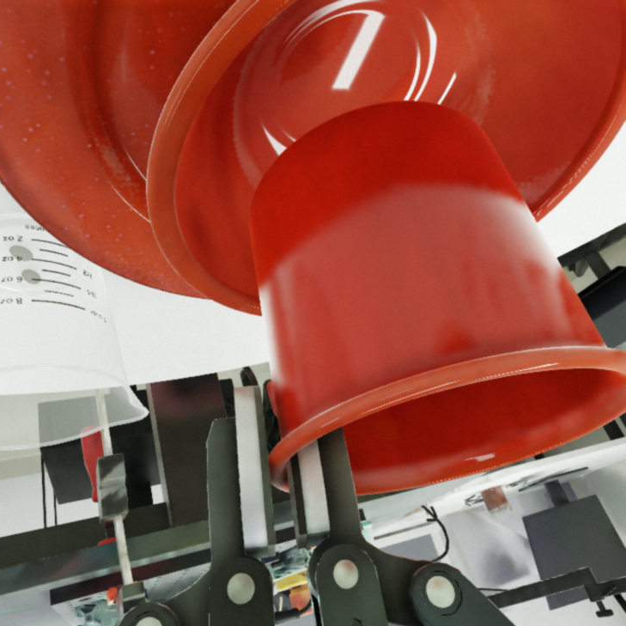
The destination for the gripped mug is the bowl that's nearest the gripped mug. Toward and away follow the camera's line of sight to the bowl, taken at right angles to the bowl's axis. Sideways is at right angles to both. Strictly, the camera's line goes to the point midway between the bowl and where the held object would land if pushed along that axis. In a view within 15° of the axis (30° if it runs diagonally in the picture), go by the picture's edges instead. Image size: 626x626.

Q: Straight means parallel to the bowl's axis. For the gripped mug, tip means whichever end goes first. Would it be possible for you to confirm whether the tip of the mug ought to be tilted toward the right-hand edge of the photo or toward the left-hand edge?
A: It ought to be tilted toward the left-hand edge.
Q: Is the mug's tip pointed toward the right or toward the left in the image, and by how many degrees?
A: Toward the right, 4.7°
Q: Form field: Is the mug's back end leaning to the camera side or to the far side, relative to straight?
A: The back end leans 3.7° to the camera side.
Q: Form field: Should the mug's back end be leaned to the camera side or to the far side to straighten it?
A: The back end should be leaned 3.7° to the far side.
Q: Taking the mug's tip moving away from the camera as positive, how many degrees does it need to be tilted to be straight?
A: -3.7°
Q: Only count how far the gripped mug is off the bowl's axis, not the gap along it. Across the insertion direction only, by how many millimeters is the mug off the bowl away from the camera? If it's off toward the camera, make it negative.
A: -8 mm
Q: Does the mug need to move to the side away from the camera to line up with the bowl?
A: Yes
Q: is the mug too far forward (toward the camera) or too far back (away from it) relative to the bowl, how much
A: too far forward, 8 mm
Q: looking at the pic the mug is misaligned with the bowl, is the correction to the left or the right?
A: to the right
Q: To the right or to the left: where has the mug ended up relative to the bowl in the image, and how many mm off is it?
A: To the left, 10 mm
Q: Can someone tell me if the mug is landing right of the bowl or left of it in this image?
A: It's landing left of it.
